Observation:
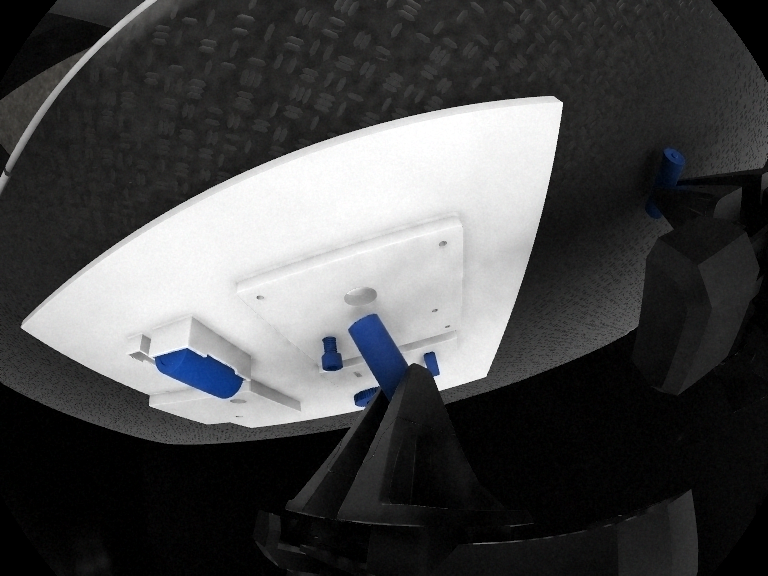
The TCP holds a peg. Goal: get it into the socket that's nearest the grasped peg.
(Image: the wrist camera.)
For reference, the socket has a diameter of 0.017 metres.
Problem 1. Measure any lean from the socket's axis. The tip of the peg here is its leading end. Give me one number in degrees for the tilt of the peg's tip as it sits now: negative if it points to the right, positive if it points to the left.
+19°

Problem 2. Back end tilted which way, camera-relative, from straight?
Away from the camera.

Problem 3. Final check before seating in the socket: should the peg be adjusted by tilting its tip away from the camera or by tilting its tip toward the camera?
It should be adjusted by tilting its tip 14° away from the camera.

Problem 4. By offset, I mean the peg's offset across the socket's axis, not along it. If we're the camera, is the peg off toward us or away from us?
toward us

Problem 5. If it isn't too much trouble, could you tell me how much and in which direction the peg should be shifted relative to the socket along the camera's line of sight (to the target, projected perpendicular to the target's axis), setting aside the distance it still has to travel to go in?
5.9 mm away from the camera

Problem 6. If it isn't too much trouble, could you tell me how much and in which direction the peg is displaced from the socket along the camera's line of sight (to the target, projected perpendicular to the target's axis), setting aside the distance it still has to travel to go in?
5.9 mm toward the camera

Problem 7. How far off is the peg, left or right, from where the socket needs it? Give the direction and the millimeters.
1.3 mm left
